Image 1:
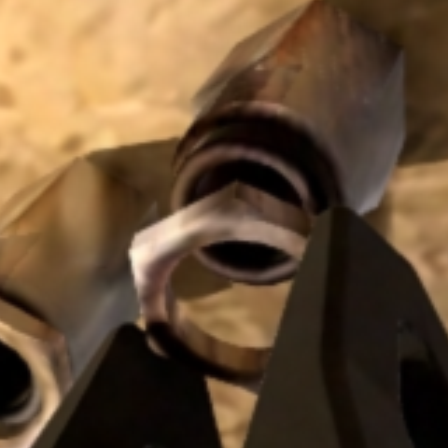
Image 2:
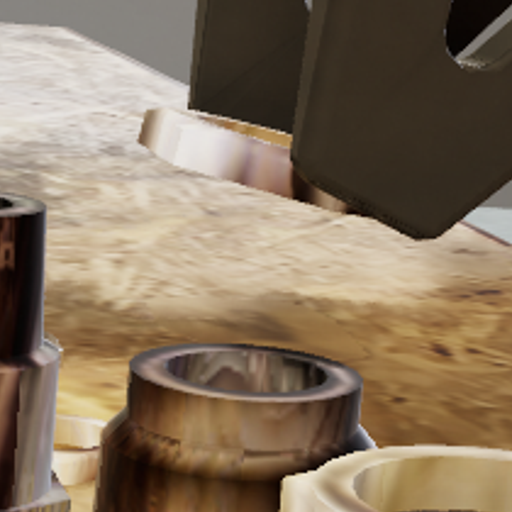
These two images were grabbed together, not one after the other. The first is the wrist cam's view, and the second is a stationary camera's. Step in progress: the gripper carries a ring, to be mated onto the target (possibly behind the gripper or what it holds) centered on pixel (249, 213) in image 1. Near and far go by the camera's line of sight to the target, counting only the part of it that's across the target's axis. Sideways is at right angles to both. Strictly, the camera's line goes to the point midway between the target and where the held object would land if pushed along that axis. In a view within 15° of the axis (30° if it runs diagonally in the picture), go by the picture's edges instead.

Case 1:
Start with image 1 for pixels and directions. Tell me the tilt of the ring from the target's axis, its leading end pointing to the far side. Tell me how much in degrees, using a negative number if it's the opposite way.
-4.9
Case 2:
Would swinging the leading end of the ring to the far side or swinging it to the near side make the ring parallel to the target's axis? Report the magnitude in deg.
Far side, 4.9°
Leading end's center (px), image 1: (251, 286)
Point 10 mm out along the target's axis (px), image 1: (227, 249)
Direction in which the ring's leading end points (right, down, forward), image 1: [0.11, -0.67, 0.74]
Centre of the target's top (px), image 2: (246, 370)
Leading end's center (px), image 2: (285, 185)
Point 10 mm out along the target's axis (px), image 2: (255, 262)
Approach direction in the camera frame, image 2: [-0.09, 0.98, 0.15]
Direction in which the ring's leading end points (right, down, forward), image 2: [-0.27, 0.96, 0.07]
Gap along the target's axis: 16.5 mm
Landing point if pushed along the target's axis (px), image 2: (270, 361)
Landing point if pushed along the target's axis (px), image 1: (285, 222)
